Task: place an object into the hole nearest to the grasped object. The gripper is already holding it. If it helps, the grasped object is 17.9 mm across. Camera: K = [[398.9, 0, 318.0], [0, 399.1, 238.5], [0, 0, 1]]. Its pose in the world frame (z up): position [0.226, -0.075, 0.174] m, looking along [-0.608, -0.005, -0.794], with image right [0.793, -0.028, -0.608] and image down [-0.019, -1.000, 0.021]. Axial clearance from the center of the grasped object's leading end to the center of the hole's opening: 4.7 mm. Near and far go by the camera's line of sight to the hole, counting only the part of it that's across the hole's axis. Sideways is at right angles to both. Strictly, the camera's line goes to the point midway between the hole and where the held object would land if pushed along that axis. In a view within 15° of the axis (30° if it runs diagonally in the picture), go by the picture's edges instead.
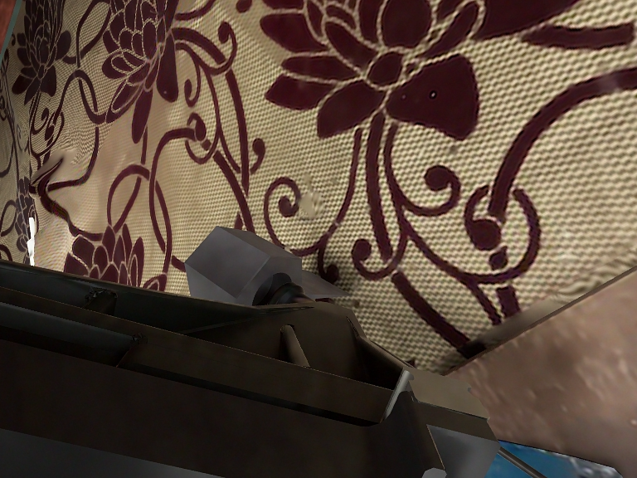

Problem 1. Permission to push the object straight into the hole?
Not yet. Swing the object's tail end 4° toward the camera, pivoting on its leading end. Then guide it straight in.
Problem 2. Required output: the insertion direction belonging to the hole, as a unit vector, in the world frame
[-0.93, 0.37, 0.00]
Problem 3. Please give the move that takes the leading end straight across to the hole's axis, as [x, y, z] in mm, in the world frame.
[-0.2, -0.5, 0.1]
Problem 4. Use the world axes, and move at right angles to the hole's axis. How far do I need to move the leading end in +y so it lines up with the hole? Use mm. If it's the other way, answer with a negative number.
-0.5
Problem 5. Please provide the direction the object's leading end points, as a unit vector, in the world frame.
[-0.91, 0.42, 0.05]
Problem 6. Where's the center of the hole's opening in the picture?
(272, 297)
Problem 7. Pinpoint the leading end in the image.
(281, 301)
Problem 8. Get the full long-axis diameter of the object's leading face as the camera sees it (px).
46
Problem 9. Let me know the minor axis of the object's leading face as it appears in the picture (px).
23
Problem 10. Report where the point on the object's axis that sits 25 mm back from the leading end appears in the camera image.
(331, 335)
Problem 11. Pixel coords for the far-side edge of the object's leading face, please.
(290, 307)
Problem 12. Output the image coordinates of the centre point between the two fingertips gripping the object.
(307, 325)
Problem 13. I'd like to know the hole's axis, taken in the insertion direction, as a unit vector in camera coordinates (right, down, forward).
[-0.75, -0.36, 0.56]
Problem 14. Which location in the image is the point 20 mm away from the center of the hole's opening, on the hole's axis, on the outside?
(310, 321)
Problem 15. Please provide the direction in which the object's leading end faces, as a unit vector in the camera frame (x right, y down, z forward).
[-0.76, -0.40, 0.51]
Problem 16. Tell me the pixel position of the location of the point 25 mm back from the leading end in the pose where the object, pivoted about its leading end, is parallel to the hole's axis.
(330, 333)
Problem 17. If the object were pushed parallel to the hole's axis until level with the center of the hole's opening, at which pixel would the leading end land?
(273, 296)
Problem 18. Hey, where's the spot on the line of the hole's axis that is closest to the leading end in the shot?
(281, 303)
